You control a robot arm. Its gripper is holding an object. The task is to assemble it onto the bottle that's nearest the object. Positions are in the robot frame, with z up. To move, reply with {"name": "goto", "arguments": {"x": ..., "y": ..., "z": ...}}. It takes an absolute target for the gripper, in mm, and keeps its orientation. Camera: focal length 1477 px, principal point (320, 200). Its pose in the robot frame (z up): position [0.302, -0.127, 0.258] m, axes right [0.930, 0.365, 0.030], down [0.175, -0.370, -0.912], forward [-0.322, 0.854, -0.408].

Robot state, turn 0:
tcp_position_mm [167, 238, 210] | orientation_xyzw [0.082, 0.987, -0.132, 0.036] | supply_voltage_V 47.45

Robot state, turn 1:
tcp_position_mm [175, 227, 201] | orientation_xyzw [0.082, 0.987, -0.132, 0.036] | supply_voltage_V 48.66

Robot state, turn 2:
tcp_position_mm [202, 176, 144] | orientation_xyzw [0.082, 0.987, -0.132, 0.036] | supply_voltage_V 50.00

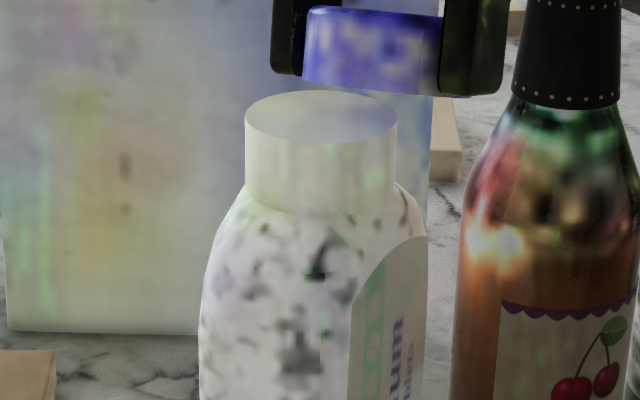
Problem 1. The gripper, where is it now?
[202, 176, 144]

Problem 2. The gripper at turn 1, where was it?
[175, 227, 201]

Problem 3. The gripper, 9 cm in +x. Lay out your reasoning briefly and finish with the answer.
Now at [202, 176, 144]
Move by [90, 0, 0]
x: 202 + 90 = 292
y: 176 + 0 = 176
z: 144 + 0 = 144
Final answer: {"name": "goto", "arguments": {"x": 292, "y": 176, "z": 144}}
